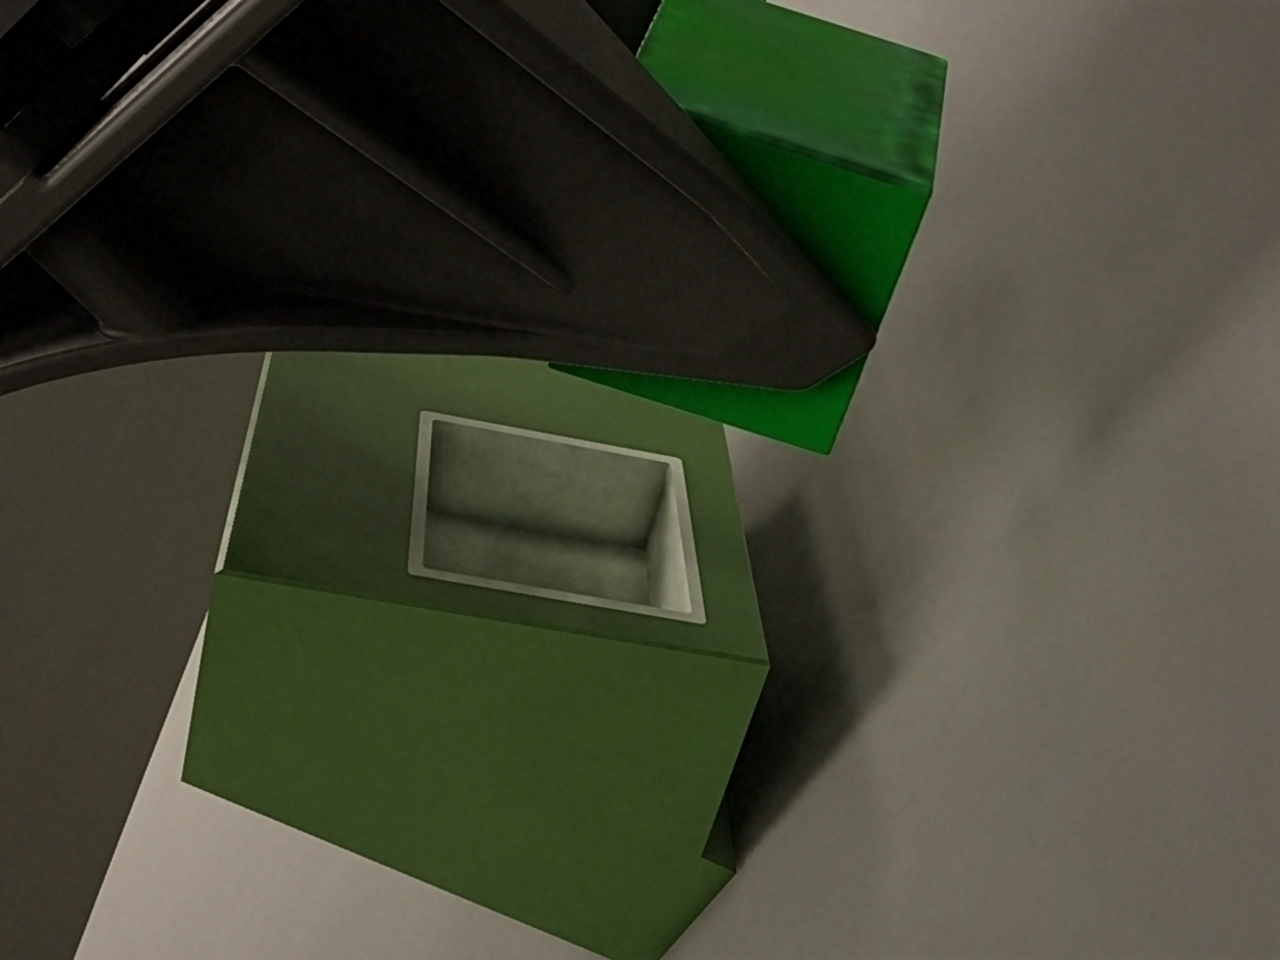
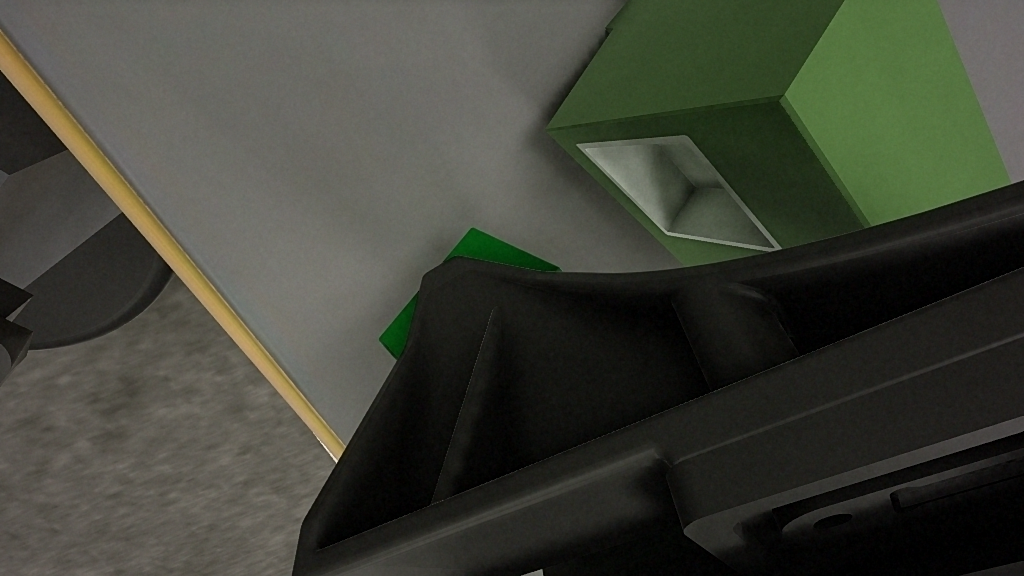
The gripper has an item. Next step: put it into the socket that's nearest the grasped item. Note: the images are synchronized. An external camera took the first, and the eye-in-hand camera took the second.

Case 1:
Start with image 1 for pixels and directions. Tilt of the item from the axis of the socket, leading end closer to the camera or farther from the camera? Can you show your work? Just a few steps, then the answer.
If it were straight, the item would be seen about 65° from end-on
It's seen about 58° from end-on
Its tail end leans 65 - 58 = 7° closer to the camera, so its leading end points farther from the camera
Final answer: Farther
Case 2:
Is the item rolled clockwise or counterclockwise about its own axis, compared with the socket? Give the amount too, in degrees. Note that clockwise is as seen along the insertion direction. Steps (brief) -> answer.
Across its leading end, its midline runs from [576, 294] to [843, 378]
Matched to the socket, that would run from [573, 310] to [842, 361]
So it's rolled about 13° clockwise
Final answer: Clockwise, 13°
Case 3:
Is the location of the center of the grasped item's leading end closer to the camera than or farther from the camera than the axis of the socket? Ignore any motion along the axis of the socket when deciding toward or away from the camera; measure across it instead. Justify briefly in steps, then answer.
Image 1: leading end at [710, 336], socket at [555, 511]
Image 2: leading end at [550, 287], socket at [674, 195]
Let g be the gap along the axis, d the offset away from image 1's camera, and s the offset to the right in image 1
s ≈ 13.9 mm
In image 1 it looks 28.1 mm out along the axis: 0.85 g + 0.53 d - 0.02 s = 28.1
In image 2 it looks -14.3 mm across the axis (right is positive): 0.66 d - 0.76 s = -14.3
Solving: g = 36.9 mm, d = -5.7 mm
Final answer: Closer
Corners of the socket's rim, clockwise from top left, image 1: [432, 418], [670, 463], [691, 613], [422, 567]
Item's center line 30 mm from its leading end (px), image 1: [774, 140]
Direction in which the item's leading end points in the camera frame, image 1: [-0.24, 0.77, 0.59]
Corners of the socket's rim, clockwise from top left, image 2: [583, 148], [685, 141], [775, 248], [667, 231]
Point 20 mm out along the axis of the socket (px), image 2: [633, 259]
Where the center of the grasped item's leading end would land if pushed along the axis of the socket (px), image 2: [624, 175]
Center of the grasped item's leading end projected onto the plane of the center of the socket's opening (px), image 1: [641, 558]
